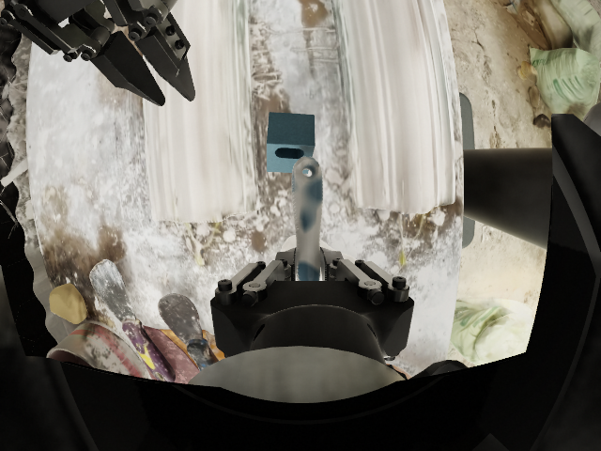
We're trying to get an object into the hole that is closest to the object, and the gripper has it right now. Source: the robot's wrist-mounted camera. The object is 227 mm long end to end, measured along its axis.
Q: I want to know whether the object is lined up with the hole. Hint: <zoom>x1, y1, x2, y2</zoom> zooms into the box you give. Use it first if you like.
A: <zoom>180, 80, 370, 270</zoom>
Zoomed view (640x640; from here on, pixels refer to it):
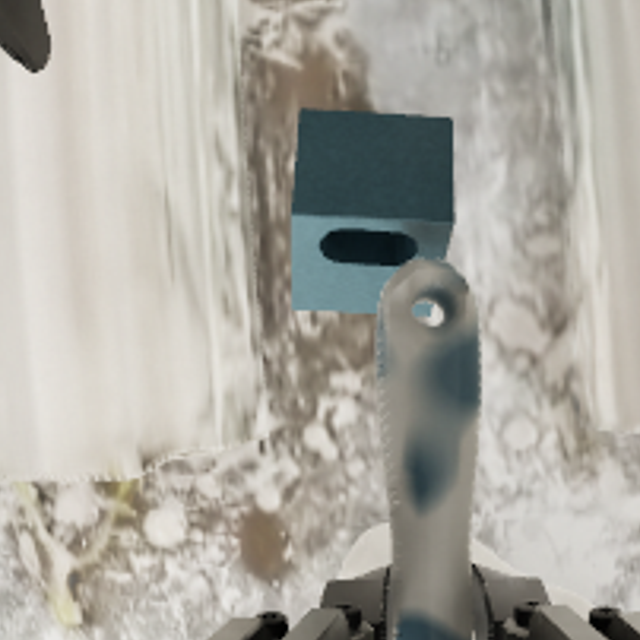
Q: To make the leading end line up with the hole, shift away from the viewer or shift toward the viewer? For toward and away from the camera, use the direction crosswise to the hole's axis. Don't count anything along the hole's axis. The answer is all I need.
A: Away
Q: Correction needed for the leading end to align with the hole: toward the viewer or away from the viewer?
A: Away
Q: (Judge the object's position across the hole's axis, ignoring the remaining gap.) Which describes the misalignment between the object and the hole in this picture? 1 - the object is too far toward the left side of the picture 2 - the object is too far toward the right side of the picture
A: 2
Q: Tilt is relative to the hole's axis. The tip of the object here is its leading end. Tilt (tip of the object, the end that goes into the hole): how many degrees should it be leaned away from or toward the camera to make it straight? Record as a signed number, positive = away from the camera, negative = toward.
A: 8°
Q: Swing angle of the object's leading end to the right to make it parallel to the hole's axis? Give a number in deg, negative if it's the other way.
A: +1
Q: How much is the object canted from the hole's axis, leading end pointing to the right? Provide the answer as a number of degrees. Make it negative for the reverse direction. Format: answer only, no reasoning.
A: -1
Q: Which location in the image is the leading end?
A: (427, 261)
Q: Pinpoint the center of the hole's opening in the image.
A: (368, 247)
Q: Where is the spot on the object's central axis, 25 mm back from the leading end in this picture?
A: (430, 355)
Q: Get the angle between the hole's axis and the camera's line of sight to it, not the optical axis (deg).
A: 57
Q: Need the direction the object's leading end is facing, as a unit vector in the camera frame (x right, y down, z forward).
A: [-0.02, -0.98, 0.20]
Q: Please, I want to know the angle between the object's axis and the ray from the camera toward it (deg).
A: 65
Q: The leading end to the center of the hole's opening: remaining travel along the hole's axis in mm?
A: 10.9 mm
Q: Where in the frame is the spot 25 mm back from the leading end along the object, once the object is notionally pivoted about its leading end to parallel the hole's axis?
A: (428, 350)
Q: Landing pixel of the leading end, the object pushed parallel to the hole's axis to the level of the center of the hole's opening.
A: (427, 225)
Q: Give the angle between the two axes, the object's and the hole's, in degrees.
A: 8
